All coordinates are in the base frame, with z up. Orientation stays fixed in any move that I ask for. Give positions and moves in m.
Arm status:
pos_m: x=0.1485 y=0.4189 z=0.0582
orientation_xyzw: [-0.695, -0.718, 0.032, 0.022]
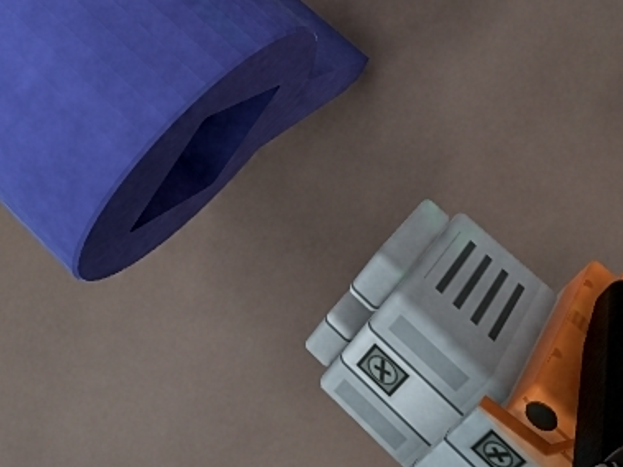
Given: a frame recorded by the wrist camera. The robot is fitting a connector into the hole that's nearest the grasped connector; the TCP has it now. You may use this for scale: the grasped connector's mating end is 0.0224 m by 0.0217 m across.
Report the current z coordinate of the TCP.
0.0582

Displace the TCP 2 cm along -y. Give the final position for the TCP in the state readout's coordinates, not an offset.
x=0.1485 y=0.3989 z=0.0582
